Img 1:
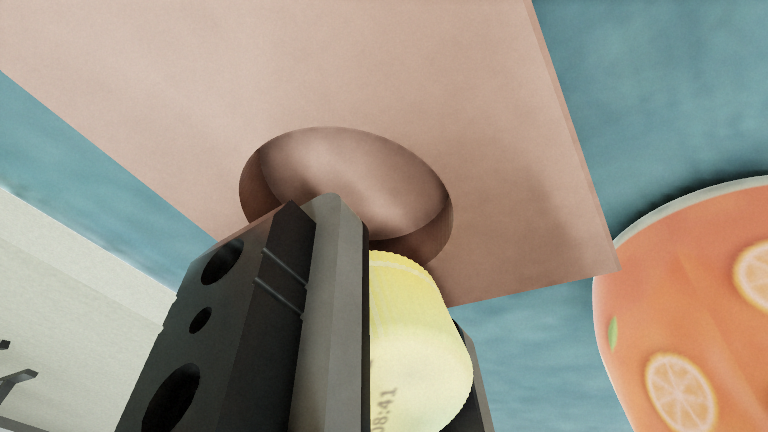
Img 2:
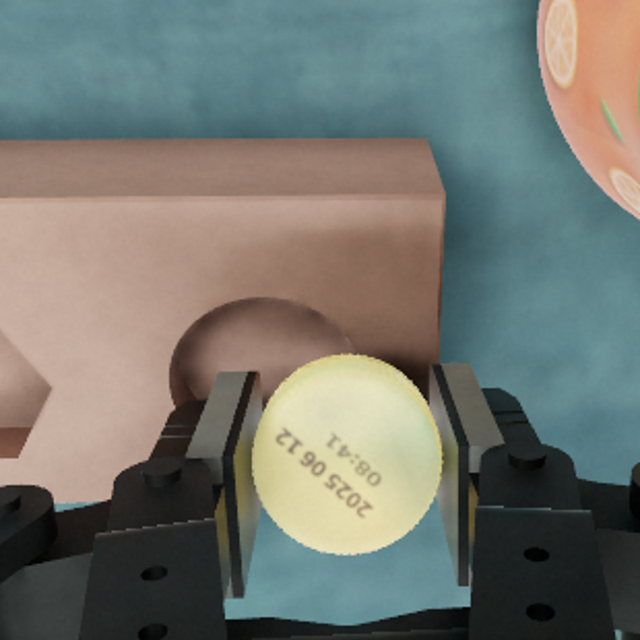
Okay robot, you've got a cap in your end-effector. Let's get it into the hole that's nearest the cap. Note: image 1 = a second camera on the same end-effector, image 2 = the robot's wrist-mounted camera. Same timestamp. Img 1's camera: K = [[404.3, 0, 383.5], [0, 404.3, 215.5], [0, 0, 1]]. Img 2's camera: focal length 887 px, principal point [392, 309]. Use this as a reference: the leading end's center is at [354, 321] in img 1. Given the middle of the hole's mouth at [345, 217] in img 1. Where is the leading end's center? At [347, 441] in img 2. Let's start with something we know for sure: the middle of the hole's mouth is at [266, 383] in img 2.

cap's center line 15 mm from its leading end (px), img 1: [373, 399]
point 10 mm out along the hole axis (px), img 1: [333, 267]
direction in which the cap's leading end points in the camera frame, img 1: [-0.24, -0.53, 0.82]
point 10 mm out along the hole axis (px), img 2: [262, 414]
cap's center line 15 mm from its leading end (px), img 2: [347, 460]
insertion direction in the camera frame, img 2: [-0.06, -0.45, 0.89]
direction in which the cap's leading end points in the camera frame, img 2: [-0.05, -0.05, 1.00]
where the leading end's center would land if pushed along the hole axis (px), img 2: [346, 411]
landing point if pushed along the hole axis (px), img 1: [362, 275]

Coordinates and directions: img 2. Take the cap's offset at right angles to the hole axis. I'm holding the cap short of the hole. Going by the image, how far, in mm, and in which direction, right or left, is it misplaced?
14.8 mm, right

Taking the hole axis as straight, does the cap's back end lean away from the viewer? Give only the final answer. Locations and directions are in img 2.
no

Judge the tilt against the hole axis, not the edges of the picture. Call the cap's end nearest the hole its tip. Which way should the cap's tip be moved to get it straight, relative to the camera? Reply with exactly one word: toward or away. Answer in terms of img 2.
toward

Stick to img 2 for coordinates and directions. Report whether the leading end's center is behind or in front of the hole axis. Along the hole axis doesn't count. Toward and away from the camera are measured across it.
behind

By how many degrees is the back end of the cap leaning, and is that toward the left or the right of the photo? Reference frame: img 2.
2°, toward the left.

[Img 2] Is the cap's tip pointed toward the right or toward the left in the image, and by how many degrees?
Toward the right, 2°

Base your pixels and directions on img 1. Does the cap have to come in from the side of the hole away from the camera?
Yes

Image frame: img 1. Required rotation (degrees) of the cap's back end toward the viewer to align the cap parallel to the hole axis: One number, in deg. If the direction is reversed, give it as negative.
-17
